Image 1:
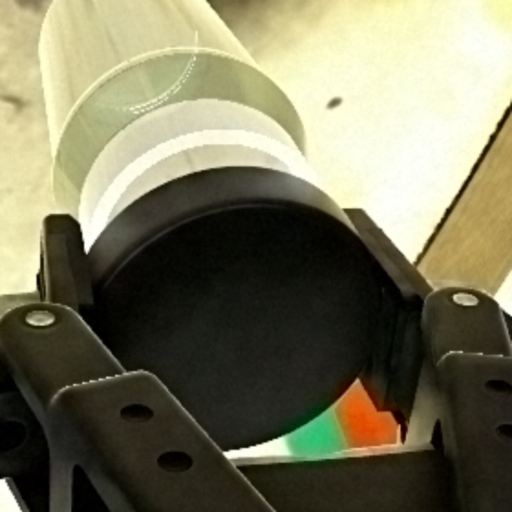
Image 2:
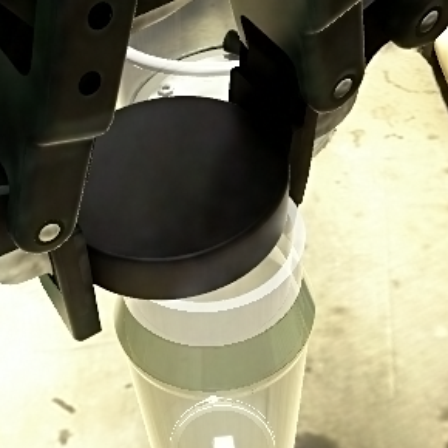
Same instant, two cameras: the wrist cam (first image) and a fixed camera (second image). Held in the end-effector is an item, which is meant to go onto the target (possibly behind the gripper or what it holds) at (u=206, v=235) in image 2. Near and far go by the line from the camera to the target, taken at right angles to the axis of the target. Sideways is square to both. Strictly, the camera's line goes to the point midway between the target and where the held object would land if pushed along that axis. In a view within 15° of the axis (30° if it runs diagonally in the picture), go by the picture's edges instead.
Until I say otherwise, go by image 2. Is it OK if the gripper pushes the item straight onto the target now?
No. Move the item 7.2 mm right and 8.1 mm to the near side. Then slide it straight on.
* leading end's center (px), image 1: [221, 299]
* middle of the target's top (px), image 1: [211, 244]
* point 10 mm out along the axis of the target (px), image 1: [225, 278]
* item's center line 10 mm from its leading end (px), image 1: [234, 335]
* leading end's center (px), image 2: [170, 211]
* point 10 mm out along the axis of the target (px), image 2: [204, 200]
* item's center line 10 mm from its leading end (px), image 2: [165, 175]
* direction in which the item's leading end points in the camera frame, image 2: [0.16, 0.54, 0.83]
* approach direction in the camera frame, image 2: [0.15, 0.53, 0.83]
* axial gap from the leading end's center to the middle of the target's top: 0.4 mm
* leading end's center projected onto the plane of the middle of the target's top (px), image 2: [170, 212]
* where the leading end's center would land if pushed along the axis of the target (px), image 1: [221, 298]
